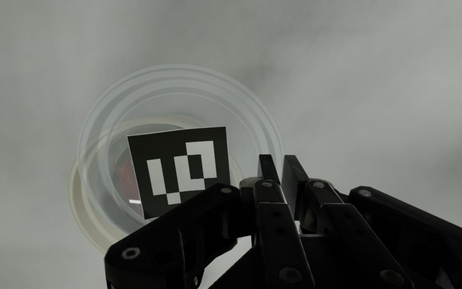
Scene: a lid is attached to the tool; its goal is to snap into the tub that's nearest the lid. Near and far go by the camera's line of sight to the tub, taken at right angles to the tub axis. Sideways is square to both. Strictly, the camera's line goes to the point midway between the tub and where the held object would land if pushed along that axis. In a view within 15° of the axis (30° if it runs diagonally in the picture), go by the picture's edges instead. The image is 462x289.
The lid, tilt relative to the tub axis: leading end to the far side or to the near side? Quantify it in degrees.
near side, 1 degree
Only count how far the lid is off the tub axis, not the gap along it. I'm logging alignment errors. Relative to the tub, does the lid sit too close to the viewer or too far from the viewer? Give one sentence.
It sits too close to the viewer.
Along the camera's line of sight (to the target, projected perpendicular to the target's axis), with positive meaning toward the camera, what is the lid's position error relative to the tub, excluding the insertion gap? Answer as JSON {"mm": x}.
{"mm": 32.8}
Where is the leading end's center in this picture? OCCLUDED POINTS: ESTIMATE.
(185, 165)
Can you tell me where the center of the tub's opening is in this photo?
(159, 203)
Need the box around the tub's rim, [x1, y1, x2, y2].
[73, 123, 242, 270]
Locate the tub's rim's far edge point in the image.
(135, 266)
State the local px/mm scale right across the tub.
1.6
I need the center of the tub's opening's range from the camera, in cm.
19.6 cm
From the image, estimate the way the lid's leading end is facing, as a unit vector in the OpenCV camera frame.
[-0.04, -0.36, 0.93]
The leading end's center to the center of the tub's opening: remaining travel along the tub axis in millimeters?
2.6 mm
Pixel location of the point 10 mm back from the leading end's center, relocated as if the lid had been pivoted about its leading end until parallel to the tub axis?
(182, 172)
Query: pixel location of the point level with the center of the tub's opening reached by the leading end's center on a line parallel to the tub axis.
(185, 163)
